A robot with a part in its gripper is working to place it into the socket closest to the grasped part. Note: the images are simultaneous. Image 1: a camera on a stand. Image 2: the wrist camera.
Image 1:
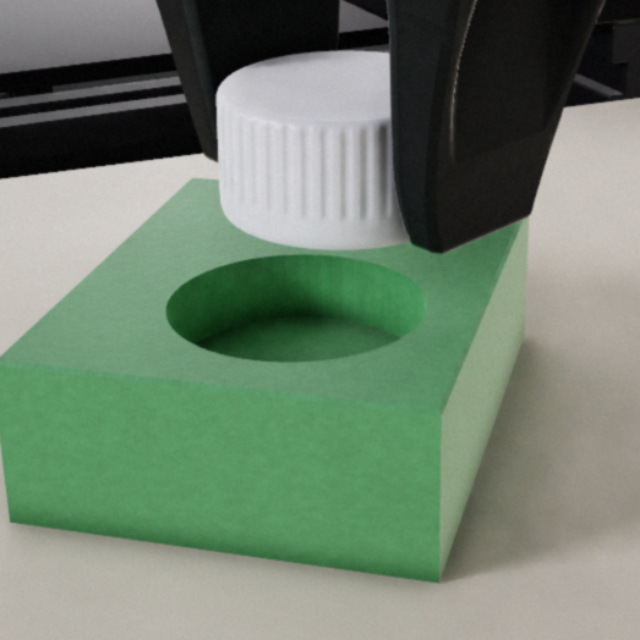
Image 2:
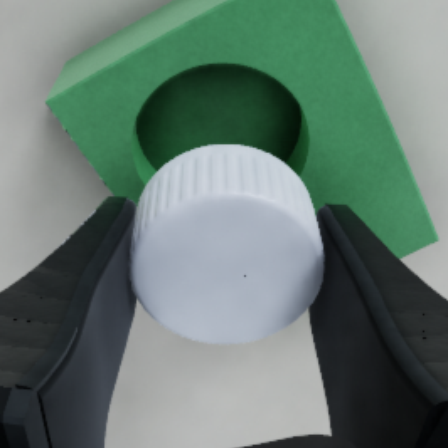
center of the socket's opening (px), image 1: [296, 303]
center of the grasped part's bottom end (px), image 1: [343, 201]
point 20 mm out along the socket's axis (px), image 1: [292, 173]
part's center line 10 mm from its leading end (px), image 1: [342, 137]
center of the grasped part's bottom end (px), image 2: [224, 221]
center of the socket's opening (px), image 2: [220, 146]
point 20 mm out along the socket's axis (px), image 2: [225, 197]
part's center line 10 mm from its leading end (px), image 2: [226, 251]
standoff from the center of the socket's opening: 13 mm
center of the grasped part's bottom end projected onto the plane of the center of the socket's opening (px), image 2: [221, 188]
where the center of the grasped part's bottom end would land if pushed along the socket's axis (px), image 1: [344, 282]

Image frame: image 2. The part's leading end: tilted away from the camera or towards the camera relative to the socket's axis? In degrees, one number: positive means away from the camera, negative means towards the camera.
1

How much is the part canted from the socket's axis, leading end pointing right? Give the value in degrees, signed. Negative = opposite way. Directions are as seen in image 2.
1

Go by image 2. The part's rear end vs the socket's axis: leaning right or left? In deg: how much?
1° left

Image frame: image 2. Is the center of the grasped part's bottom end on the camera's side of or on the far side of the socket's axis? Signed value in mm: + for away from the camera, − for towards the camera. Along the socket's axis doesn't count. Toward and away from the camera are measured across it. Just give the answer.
10

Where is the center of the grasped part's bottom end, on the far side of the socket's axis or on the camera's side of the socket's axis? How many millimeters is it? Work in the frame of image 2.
10 mm to the far side
